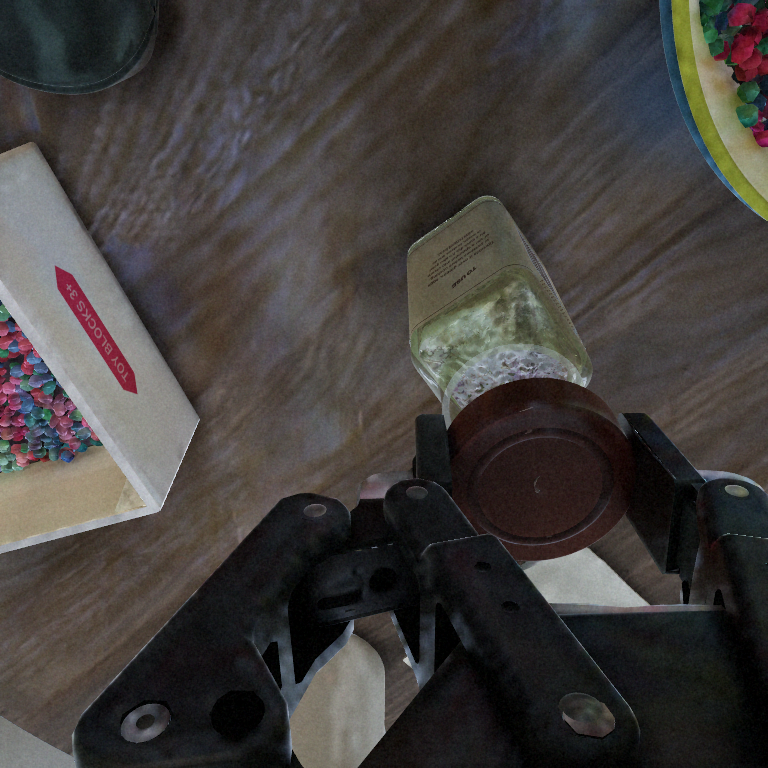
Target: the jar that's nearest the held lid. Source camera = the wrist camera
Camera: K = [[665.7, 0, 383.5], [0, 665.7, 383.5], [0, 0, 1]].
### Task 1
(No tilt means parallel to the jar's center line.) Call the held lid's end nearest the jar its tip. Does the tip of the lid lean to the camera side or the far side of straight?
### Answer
It leans to the far side, by 2°.
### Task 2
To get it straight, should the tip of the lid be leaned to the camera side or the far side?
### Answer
Lean it 2° to the camera side.
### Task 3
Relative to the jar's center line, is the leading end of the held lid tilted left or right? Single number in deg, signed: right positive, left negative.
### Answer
-1
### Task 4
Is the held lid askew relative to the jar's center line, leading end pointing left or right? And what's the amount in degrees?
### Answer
Left, 1°
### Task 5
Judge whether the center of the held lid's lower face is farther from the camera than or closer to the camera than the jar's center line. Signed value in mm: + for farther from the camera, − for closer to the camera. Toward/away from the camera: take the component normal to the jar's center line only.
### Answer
1.9
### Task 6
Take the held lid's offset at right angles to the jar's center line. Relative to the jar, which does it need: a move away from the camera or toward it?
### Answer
toward
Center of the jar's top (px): (513, 406)
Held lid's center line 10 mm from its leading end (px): (537, 483)
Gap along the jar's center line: 20.2 mm
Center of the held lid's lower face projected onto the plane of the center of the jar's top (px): (517, 411)
